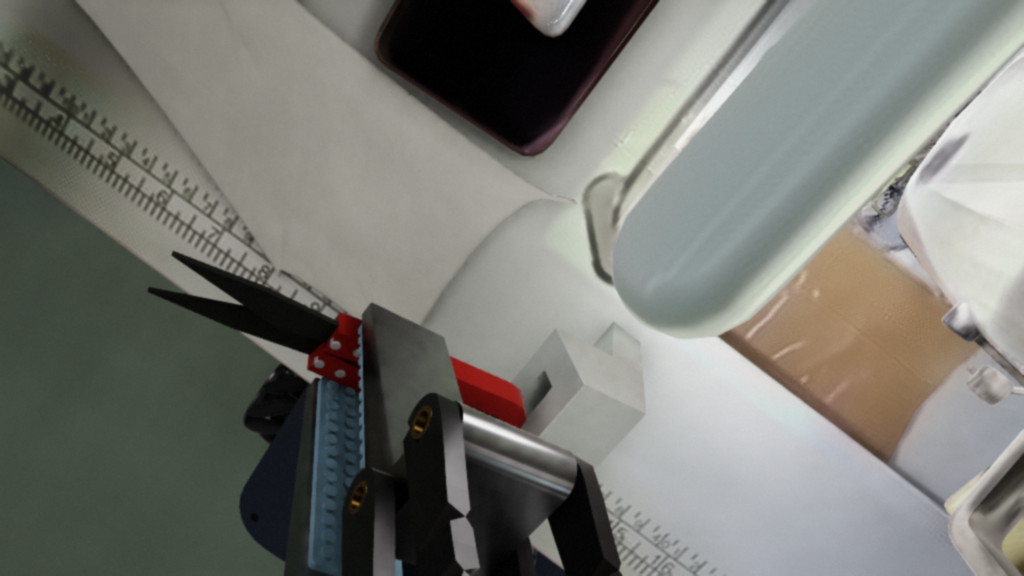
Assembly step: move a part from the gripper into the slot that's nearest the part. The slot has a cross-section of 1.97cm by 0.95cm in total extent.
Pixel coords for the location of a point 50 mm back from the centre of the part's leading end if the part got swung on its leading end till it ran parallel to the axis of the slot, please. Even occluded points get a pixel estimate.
(378, 359)
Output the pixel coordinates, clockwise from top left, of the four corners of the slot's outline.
(544, 368), (552, 387), (514, 432), (507, 412)
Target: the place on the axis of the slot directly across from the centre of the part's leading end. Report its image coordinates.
(526, 399)
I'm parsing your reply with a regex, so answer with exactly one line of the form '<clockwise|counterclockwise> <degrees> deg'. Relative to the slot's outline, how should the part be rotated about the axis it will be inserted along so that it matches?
counterclockwise 12 deg
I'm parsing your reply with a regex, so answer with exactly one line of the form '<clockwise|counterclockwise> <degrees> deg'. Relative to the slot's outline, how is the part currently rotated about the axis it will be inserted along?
clockwise 12 deg
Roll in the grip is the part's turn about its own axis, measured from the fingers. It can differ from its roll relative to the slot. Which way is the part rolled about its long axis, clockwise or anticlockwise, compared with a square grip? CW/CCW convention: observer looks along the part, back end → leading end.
Clockwise
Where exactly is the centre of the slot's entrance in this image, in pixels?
(529, 400)
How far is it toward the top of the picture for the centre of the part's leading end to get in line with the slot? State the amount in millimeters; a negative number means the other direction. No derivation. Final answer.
6.9
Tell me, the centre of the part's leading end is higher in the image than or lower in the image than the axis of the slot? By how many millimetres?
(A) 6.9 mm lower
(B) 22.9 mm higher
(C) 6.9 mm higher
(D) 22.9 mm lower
A
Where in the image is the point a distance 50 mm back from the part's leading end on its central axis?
(378, 363)
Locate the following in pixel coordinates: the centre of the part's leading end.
(517, 419)
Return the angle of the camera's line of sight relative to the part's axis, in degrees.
55°
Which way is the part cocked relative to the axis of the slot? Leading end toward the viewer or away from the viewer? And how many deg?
Away, 2°
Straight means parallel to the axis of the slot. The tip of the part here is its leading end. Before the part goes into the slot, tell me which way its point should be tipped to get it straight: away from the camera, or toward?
Toward
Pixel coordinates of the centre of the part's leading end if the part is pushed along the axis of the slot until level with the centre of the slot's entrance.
(520, 421)
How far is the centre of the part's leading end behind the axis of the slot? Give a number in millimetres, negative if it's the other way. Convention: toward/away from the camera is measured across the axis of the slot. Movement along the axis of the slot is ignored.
0.2
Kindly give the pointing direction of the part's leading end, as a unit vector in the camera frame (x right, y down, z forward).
[0.77, 0.40, 0.50]
